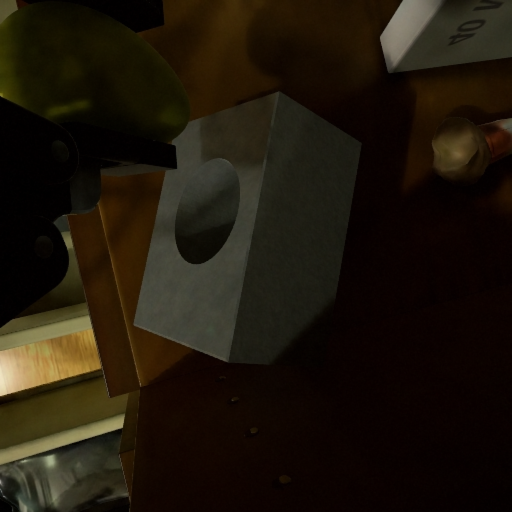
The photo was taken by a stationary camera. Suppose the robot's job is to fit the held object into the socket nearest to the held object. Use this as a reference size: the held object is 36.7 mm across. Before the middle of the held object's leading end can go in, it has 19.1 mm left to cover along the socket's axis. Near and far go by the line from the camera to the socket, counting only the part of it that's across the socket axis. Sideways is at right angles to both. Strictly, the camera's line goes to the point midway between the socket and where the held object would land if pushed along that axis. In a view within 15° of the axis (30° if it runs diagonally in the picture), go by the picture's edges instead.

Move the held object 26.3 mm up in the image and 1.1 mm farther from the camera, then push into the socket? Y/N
No. That move goes the wrong way. Swing the held object's rear end 7° up in the image, pivoting on its leading end. Shift the held object 26.3 mm down in the image and 1.1 mm farther from the camera. Then guide it straight in.
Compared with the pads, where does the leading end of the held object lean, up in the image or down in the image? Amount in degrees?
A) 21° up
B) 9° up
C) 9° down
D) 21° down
C
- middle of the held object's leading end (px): (186, 117)
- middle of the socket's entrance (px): (204, 210)
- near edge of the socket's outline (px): (233, 226)
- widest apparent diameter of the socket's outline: 109 px
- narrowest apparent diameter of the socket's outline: 59 px
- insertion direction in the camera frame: [0.74, 0.20, 0.65]
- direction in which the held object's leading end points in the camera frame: [0.76, 0.07, 0.65]
